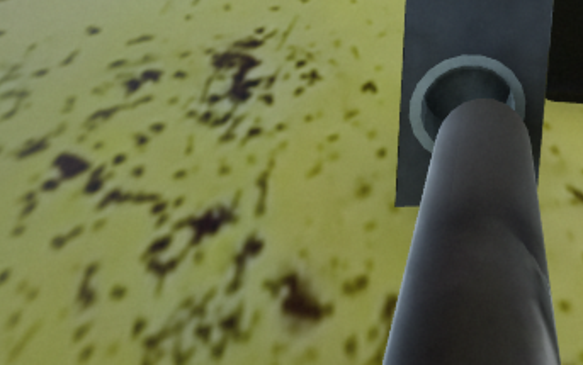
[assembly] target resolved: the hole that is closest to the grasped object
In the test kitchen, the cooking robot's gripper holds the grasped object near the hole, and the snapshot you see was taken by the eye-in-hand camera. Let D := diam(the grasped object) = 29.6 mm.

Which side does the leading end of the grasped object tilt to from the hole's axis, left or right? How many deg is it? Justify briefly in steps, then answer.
Leading end at [482, 148]
50 mm back along its center line: [477, 264]
If it were straight, that would be at [494, 319]
The difference has a component of 14.4 px left
At about 4.66 px/mm, that's 14.4 / 4.66 = 3.1 mm
Its tail end leans asin(3.1 / 50) = 4° that way, so its leading end points right
=> 4 degrees right
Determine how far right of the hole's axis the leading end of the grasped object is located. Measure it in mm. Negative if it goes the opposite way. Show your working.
Leading end at [482, 148], hole at [468, 109]
Gap along the axis ≈ 7.7 mm
Pushed straight in, it lands at [481, 131]
Its miss has a component of 12.5 px right
Scale that way ≈ 3.09 px/mm
Offset = 12.5 / 3.09 = 4.0 mm
=> 4.0
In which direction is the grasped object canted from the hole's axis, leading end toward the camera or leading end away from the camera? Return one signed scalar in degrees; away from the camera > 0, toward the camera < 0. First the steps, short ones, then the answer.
Leading end at [482, 148]
50 mm back along its center line: [477, 264]
If it were straight, that would be at [494, 319]
The difference has a component of 49.6 px toward the camera
At about 4.08 px/mm, that's 49.6 / 4.08 = 12.2 mm
Its tail end leans asin(12.2 / 50) = 14° that way, so its leading end points away from the camera
=> 14
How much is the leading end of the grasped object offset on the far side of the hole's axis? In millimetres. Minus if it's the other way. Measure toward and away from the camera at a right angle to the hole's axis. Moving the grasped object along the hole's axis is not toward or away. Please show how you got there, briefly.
Leading end at [482, 148], hole at [468, 109]
Gap along the axis ≈ 7.7 mm
Pushed straight in, it lands at [481, 131]
Its miss has a component of 23.3 px away from the camera
Scale that way ≈ 2.84 px/mm
Offset = 23.3 / 2.84 = 8.2 mm
=> 8.2
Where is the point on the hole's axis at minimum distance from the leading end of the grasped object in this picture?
[468, 126]
